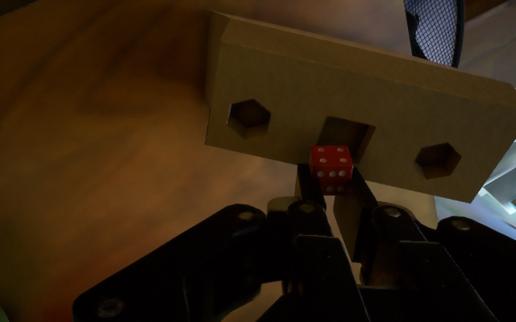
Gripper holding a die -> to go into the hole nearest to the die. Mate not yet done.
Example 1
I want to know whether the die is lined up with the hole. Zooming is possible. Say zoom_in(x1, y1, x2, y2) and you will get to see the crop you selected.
zoom_in(260, 70, 420, 230)
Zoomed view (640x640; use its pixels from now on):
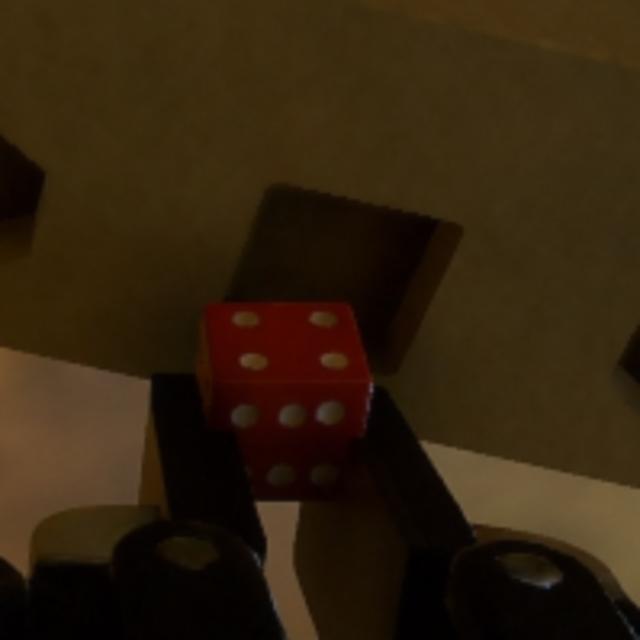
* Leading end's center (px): (268, 360)
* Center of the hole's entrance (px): (334, 283)
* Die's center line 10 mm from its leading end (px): (283, 416)
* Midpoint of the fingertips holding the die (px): (253, 465)
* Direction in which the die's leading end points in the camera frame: [0.00, -0.54, 0.84]
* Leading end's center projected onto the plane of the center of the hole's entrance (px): (266, 314)
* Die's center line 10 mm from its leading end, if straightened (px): (271, 421)
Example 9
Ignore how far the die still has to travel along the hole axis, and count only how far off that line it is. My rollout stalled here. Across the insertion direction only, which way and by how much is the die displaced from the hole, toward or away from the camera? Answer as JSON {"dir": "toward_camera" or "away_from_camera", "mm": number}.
{"dir": "away_from_camera", "mm": 3}
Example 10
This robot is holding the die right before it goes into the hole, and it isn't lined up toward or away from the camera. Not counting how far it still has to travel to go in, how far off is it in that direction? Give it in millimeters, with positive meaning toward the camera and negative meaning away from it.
-3 mm
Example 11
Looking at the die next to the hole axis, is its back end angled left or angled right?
Right
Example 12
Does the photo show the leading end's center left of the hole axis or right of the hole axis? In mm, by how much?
Left, 7 mm
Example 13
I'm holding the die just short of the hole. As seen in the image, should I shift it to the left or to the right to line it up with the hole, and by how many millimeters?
To the right, 7 mm
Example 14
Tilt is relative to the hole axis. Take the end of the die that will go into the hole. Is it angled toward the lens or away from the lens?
Away from the lens
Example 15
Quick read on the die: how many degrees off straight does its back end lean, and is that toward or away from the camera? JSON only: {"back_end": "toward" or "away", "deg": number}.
{"back_end": "toward", "deg": 2}
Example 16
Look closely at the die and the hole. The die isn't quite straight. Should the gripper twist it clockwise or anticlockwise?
clockwise
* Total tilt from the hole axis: 7°
